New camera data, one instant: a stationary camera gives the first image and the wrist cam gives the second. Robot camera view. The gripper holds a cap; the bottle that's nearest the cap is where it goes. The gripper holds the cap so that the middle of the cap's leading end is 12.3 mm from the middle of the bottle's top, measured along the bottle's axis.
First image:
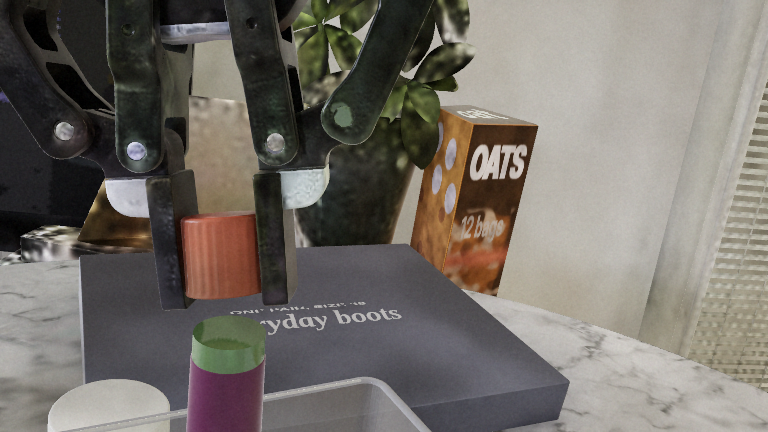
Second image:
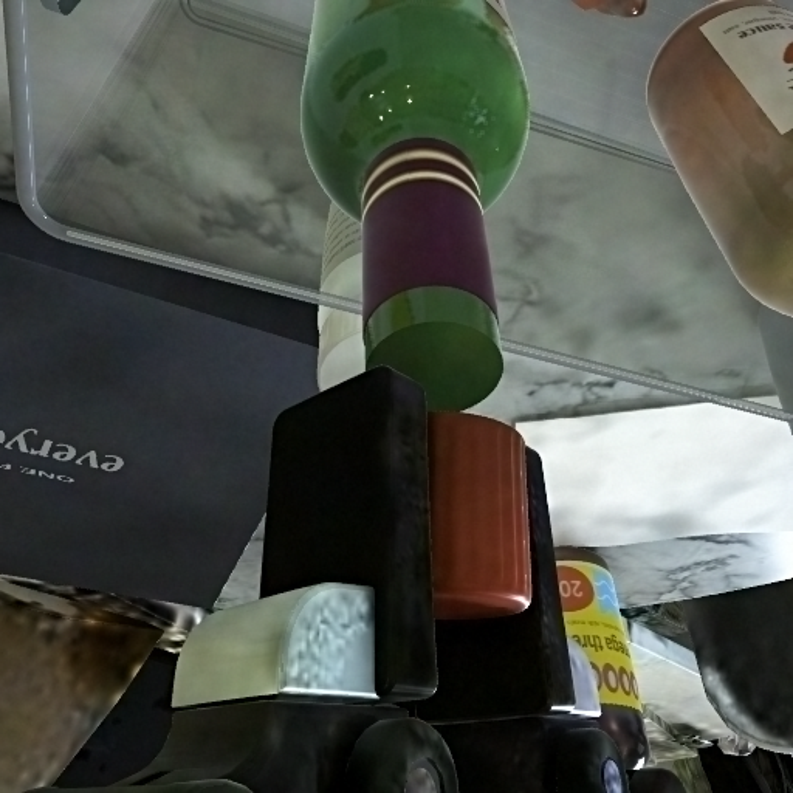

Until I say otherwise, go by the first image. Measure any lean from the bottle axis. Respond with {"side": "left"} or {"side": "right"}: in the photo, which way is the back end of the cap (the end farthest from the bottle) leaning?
{"side": "left"}
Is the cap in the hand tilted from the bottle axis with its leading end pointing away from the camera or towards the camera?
Towards
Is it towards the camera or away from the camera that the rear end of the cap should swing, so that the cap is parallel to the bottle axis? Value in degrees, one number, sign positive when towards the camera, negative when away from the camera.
15
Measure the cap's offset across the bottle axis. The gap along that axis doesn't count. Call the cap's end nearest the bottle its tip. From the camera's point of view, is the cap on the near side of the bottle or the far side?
The far side.
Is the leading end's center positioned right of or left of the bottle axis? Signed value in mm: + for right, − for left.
-0.8
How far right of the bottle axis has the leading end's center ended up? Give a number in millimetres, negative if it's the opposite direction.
-0.8
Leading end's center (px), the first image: (229, 290)
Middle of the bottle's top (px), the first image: (229, 331)
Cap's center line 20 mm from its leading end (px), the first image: (224, 220)
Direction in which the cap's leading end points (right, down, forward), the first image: [0.05, 1.00, 0.09]
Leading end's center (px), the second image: (437, 444)
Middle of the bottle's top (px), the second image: (434, 372)
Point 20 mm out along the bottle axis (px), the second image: (442, 485)
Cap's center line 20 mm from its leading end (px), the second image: (435, 592)
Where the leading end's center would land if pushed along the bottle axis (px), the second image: (432, 379)
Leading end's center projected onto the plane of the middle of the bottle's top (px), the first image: (227, 329)
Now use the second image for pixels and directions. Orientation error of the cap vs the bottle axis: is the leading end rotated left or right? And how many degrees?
Right, 5 deg
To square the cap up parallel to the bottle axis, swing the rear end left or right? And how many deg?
Right, 5 deg
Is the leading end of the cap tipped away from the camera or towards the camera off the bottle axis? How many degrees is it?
Towards, 16 deg
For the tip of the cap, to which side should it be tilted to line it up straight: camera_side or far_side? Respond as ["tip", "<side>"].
["tip", "far_side"]
